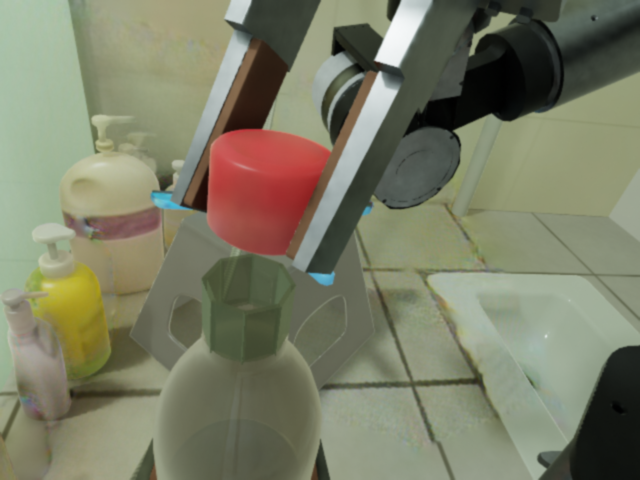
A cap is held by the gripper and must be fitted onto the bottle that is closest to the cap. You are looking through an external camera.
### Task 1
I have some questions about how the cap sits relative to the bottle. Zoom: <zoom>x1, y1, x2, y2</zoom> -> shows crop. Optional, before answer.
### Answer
<zoom>140, 120, 410, 390</zoom>
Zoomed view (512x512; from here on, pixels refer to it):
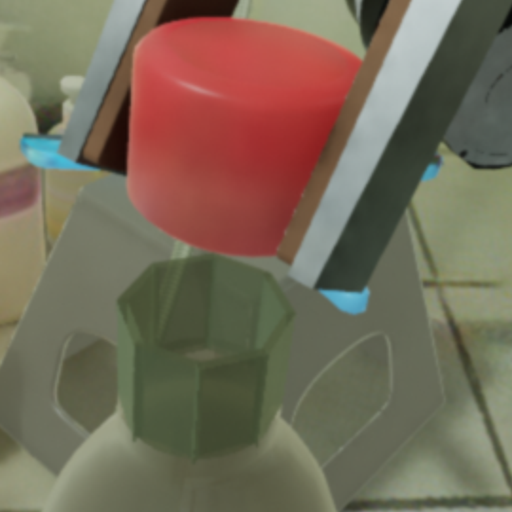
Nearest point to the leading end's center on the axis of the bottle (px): x=214, y=223
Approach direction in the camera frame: [-0.15, 0.81, 0.56]
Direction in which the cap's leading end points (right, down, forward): [-0.17, 0.85, 0.50]
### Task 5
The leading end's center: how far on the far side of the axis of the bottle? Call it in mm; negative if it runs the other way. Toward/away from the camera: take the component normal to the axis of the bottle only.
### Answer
5.5
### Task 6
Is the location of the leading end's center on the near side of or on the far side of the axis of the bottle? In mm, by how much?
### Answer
Far side, 5.5 mm
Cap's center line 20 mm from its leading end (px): x=256, y=72
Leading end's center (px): x=239, y=203
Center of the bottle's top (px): x=207, y=305
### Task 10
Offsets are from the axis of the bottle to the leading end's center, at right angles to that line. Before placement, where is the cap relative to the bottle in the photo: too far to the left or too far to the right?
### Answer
It's too far to the right.
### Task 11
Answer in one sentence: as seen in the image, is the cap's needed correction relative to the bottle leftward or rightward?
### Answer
Its needed correction is leftward.
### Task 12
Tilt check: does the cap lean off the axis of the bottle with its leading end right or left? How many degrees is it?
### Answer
Left, 1°
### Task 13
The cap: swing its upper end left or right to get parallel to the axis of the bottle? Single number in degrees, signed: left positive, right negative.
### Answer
1
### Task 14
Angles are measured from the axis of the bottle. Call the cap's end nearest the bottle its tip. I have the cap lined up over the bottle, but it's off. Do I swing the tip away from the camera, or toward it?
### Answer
Away from the camera.
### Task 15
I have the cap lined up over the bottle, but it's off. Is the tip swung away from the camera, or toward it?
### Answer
Toward the camera.
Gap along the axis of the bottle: 14.8 mm
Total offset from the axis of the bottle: 6.3 mm
